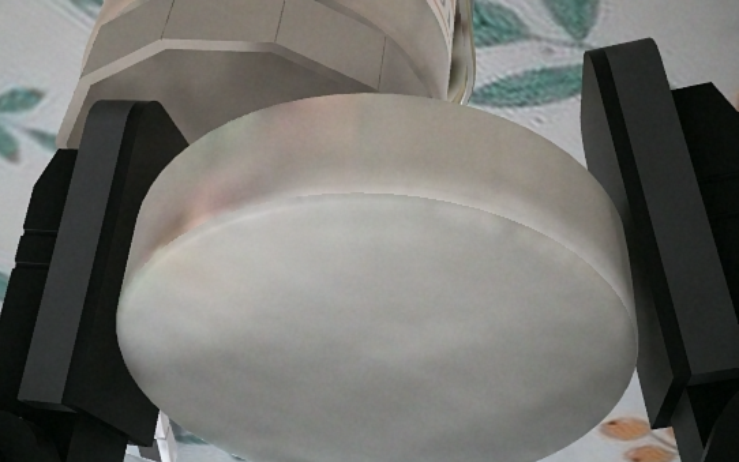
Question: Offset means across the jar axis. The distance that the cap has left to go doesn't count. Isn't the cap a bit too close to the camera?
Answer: Yes
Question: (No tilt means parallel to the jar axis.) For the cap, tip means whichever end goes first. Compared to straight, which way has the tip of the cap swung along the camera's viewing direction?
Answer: Away from the camera
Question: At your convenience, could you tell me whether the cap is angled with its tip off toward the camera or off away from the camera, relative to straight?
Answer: Away
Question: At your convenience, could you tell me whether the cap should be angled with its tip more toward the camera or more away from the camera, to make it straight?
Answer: Toward
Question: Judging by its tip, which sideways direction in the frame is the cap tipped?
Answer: Left
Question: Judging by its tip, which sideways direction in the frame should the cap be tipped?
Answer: Right
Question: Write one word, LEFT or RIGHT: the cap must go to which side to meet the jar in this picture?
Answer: LEFT
